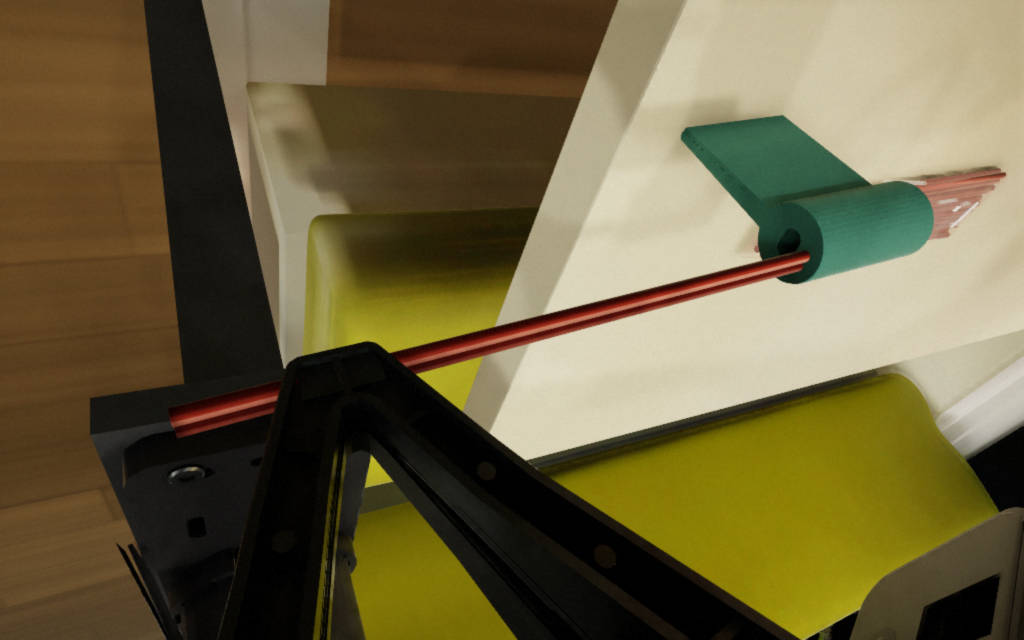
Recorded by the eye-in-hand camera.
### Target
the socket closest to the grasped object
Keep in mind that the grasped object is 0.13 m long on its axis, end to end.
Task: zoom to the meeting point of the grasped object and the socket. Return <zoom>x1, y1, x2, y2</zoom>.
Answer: <zoom>720, 140, 900, 320</zoom>
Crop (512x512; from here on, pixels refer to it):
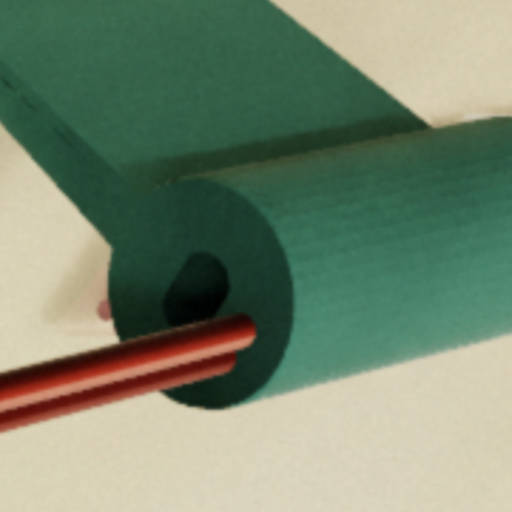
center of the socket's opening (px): (195, 295)
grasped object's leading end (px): (230, 343)
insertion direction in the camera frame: [0.91, -0.22, 0.35]
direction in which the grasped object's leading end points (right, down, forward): [0.88, -0.22, 0.42]
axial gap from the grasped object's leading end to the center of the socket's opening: 1.8 mm
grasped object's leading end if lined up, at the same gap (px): (179, 299)
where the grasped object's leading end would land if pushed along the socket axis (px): (246, 339)
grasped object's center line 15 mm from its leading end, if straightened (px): (87, 378)
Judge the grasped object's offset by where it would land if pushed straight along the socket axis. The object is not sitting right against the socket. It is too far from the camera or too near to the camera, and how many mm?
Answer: Too near to the camera, by 4.1 mm.
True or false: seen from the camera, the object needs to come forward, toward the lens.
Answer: False
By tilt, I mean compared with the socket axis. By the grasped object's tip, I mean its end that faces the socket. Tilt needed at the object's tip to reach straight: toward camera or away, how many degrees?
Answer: Toward, 4°
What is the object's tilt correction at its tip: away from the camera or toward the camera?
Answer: The tip needs 4° toward the camera.
